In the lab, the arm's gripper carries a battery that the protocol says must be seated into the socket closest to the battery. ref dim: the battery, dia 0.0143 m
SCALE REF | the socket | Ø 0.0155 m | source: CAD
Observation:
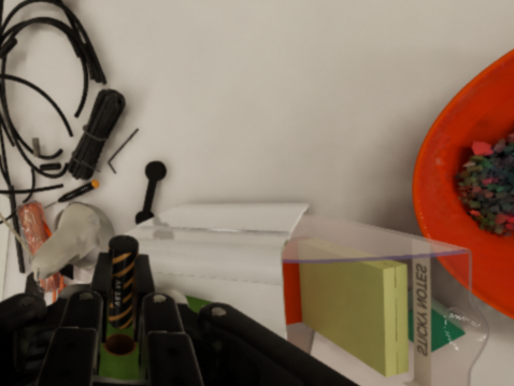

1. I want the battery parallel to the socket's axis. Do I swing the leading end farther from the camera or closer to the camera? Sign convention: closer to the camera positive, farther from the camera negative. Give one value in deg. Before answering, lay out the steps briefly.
If it were straight, the battery would be seen about 55° from end-on
It's seen about 42° from end-on
Its back end leans 55 - 42 = 13° closer to the camera, so its leading end points farther from the camera
So: 13

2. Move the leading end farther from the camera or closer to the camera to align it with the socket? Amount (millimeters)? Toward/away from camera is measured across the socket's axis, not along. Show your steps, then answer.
Leading end at [120, 320], socket at [119, 344]
Gap along the axis ≈ 11.3 mm
Pushed straight in, it lands at [120, 339]
Its miss has a component of 5.2 px farther from the camera
Scale that way ≈ 1.27 px/mm
Offset = 5.2 / 1.27 = 4.1 mm
So: closer, 4.1 mm

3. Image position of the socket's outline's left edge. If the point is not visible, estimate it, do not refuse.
[105, 343]

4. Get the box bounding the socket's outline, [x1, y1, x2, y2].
[105, 334, 134, 354]

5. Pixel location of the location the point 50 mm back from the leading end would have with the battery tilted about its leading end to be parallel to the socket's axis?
[123, 231]
